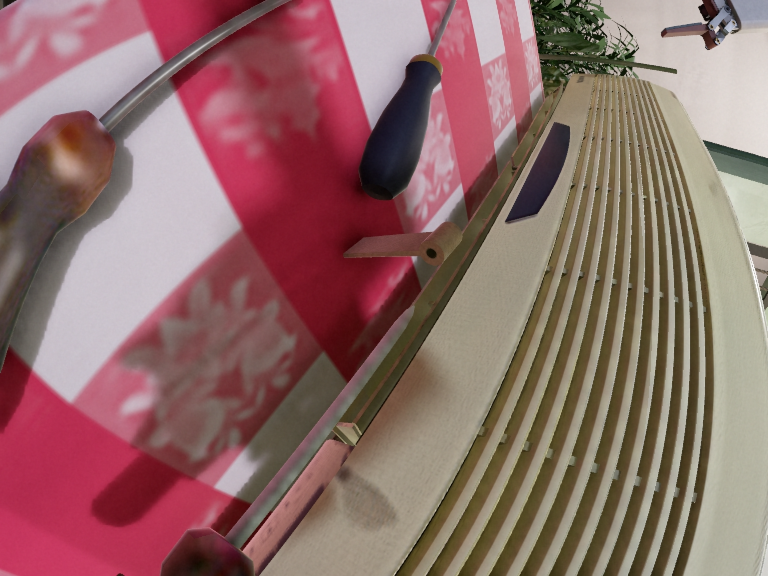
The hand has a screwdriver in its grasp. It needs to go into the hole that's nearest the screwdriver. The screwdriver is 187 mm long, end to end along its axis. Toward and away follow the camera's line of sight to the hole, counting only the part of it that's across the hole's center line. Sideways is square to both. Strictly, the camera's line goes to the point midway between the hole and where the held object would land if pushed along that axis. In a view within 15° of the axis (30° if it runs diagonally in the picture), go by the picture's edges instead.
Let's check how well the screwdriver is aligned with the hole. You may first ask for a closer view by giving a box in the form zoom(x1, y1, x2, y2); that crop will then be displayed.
zoom(320, 220, 490, 390)
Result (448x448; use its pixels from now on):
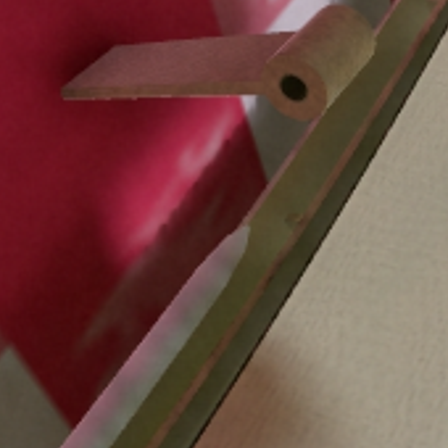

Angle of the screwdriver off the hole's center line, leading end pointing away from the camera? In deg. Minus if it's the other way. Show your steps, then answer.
Leading end at (247, 227)
30 mm back along its center line: (149, 362)
If it were straight, that would be at (129, 363)
The difference has a component of 12.5 px closer to the camera
At about 3.69 px/mm, that's 12.5 / 3.69 = 3.4 mm
Its tail end leans asin(3.4 / 30) = 7° that way, so its leading end points farther from the camera
Answer: 7

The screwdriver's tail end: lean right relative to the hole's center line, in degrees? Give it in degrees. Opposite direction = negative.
3
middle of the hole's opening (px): (293, 88)
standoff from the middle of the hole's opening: 28.0 mm
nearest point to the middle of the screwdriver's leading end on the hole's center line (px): (204, 182)
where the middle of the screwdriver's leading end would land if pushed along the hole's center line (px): (331, 128)
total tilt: 7°
